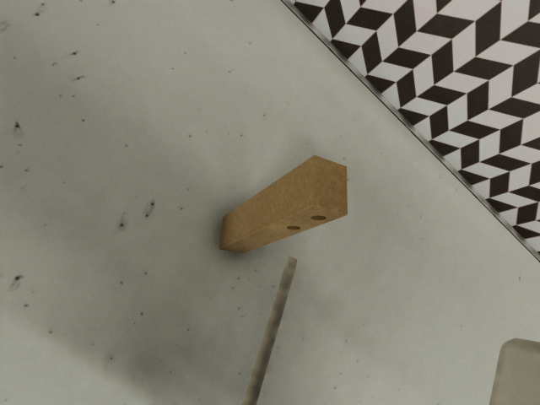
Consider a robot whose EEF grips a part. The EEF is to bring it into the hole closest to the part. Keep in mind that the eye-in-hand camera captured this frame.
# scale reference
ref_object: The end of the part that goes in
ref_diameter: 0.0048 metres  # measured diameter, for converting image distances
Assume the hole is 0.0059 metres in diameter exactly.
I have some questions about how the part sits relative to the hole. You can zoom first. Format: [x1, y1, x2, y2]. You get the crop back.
[230, 200, 400, 370]
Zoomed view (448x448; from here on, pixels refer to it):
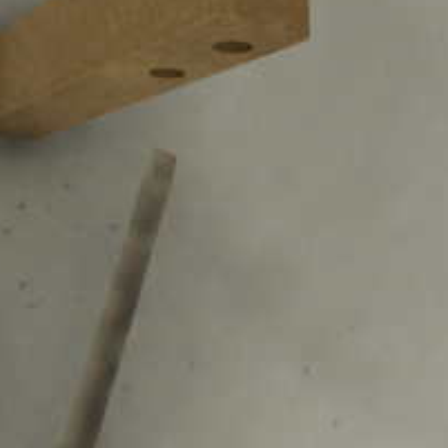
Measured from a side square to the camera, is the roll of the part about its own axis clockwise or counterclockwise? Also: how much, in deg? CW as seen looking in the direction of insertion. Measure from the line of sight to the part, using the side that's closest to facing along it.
Hard to tell from this view: probably between 34° clockwise and 1° counterclockwise. A closer look or another angle would help.
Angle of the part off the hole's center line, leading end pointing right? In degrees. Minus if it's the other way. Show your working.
Leading end at (165, 151)
30 mm back along its center line: (108, 340)
If it were straight, that would be at (157, 352)
The difference has a component of 48.2 px left
At about 6.87 px/mm, that's 48.2 / 6.87 = 7.0 mm
Its back end leans asin(7.0 / 30) = 13° that way, so its leading end points right
Final answer: 13
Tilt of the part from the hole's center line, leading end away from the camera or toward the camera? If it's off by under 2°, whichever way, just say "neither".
away
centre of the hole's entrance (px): (166, 73)
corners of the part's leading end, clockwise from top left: (152, 146), (157, 145), (178, 156), (174, 157)
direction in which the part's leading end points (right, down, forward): [0.31, -0.83, 0.46]
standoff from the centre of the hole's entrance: 13.0 mm
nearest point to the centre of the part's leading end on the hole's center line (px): (163, 151)
